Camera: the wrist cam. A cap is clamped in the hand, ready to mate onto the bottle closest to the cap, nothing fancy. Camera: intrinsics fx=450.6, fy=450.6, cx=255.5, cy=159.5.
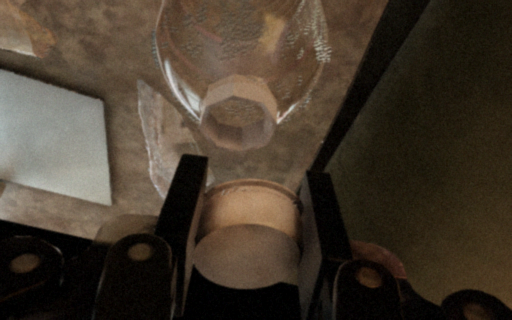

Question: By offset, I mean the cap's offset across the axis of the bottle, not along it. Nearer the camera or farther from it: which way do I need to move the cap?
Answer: Nearer the camera.
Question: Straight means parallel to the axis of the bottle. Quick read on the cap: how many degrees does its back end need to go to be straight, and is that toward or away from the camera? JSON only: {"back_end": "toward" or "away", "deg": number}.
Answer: {"back_end": "away", "deg": 5}
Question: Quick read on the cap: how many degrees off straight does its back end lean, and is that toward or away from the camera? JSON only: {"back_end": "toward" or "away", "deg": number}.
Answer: {"back_end": "toward", "deg": 5}
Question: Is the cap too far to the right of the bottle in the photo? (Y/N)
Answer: Y
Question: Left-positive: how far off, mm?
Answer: -4.1 mm
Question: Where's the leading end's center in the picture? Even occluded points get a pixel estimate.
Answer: (249, 217)
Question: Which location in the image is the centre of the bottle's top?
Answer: (237, 126)
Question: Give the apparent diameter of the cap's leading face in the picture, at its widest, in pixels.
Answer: 112 px
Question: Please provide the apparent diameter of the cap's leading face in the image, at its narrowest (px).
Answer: 74 px
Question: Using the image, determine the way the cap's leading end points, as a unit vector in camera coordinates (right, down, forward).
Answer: [-0.02, -0.65, 0.76]
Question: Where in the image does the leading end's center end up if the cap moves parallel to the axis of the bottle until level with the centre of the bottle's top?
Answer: (250, 135)
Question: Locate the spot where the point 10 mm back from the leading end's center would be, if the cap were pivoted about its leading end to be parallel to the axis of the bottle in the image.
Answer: (248, 249)
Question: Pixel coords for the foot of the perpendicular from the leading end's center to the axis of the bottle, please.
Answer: (234, 208)
